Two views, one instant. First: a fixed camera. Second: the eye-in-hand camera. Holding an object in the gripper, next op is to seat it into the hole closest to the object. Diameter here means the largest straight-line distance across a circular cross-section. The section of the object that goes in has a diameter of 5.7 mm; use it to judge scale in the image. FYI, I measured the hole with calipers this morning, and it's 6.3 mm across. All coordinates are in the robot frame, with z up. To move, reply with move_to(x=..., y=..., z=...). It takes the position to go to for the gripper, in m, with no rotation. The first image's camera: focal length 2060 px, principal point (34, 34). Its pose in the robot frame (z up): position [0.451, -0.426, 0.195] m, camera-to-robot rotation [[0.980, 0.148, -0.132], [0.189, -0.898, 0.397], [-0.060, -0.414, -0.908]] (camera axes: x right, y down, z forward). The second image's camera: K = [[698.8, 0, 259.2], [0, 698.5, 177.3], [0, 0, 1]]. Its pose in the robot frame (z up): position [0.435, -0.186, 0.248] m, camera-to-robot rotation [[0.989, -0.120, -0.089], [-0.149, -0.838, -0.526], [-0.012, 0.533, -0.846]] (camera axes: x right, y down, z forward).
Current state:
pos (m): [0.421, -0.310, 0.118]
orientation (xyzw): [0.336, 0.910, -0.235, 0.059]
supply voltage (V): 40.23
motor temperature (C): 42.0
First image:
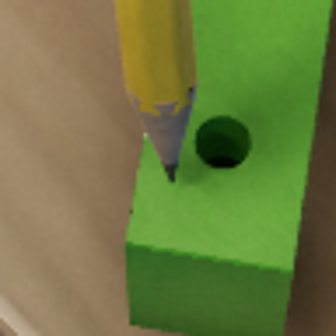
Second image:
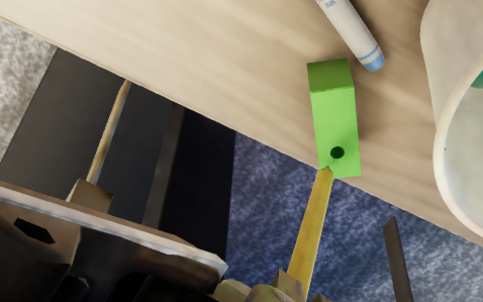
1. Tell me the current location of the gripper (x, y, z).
[0.421, -0.310, 0.118]
